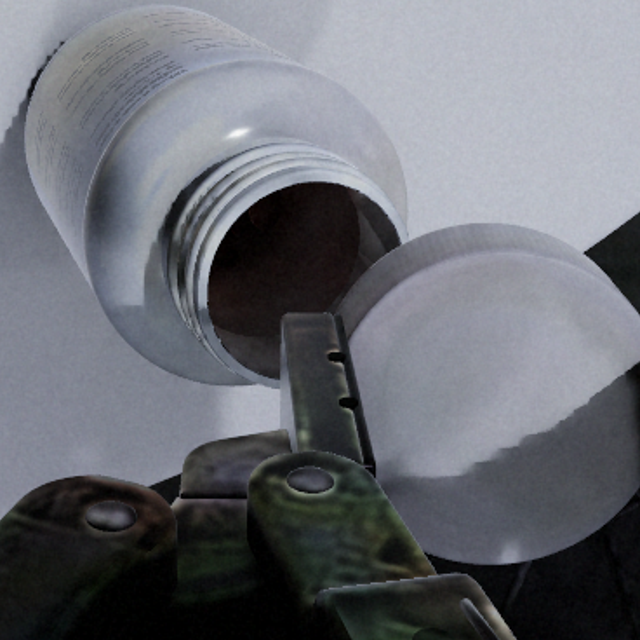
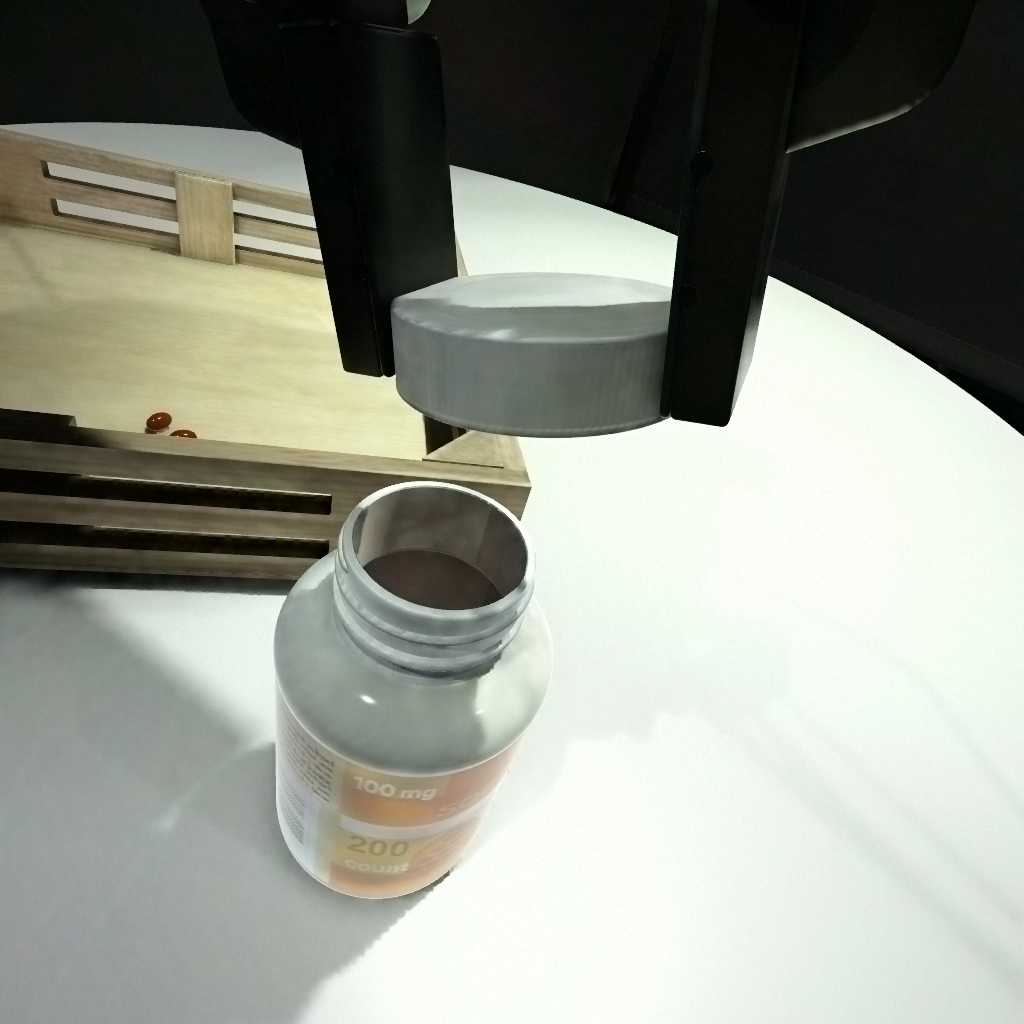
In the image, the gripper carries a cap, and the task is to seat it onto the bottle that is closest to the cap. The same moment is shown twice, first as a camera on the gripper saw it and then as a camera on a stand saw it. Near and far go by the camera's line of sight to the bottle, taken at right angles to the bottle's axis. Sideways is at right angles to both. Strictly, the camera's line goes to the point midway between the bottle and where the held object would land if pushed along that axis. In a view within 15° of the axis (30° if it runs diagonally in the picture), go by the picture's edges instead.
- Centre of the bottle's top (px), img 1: (307, 282)
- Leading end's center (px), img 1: (478, 376)
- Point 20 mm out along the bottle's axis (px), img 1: (360, 334)
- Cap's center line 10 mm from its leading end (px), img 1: (496, 410)
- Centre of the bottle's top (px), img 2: (443, 541)
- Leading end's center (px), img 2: (544, 379)
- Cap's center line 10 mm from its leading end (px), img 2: (546, 304)
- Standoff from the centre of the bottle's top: 37 mm
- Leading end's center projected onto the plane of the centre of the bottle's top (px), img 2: (486, 564)
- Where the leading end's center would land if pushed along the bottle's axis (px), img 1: (363, 276)
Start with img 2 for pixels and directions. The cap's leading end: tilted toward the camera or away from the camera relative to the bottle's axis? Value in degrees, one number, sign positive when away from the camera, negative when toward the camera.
-7
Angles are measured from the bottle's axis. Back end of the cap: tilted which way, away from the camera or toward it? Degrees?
Away from the camera, 7°
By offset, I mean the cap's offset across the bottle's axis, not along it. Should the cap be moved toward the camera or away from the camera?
away from the camera
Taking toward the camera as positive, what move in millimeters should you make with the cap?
-3 mm
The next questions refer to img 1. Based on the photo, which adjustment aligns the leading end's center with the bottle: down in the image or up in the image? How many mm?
6 mm down
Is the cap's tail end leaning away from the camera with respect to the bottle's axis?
No
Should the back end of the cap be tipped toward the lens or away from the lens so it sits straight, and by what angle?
Away from the lens, 13°
